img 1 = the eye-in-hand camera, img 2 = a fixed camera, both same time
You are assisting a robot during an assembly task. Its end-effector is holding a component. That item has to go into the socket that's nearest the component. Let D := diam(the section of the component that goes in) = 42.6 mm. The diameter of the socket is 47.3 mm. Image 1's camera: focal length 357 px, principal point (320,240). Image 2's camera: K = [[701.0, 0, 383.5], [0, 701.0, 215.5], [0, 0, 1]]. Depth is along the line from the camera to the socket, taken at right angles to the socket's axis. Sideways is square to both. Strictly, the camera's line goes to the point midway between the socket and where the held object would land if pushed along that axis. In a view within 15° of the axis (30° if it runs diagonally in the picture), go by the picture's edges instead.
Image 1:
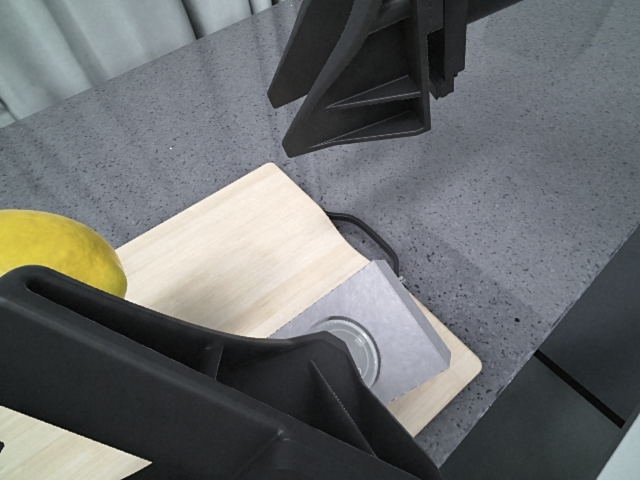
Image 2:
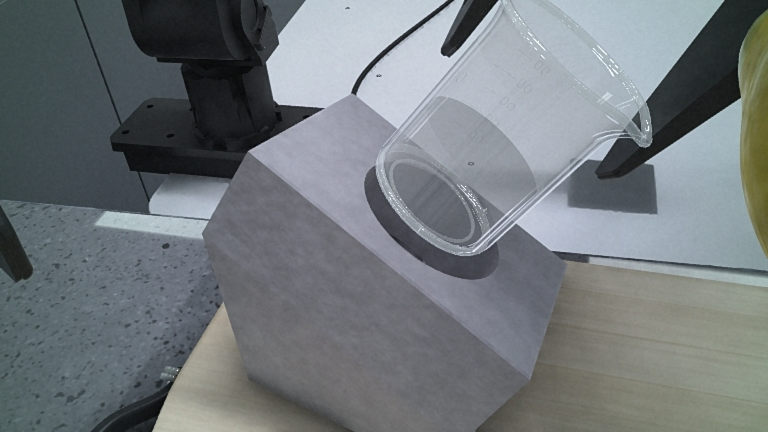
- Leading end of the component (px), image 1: (342,356)
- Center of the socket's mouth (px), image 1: (339,358)
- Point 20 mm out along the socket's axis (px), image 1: (326,368)
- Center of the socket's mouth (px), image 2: (433,217)
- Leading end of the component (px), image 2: (430,201)
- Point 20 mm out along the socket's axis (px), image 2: (472,168)
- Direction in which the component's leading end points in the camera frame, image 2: [-0.59, 0.62, 0.52]
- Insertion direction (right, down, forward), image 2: [-0.51, 0.68, 0.52]
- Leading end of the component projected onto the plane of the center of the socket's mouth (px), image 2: (424,209)
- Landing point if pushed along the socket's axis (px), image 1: (344,355)
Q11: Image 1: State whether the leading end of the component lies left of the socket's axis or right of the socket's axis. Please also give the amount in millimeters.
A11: Right, 2.9 mm
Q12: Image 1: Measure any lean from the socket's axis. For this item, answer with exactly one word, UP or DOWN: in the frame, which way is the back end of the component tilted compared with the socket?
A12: DOWN
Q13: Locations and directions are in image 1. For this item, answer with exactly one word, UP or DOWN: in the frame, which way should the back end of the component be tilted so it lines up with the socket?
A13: UP
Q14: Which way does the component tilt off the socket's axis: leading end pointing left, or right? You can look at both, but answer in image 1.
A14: Right
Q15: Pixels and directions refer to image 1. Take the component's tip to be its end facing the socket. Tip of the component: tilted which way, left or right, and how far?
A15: 4° to the right
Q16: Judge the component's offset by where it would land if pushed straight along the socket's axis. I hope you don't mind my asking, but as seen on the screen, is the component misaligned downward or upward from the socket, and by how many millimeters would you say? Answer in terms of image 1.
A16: Upward, 1.9 mm
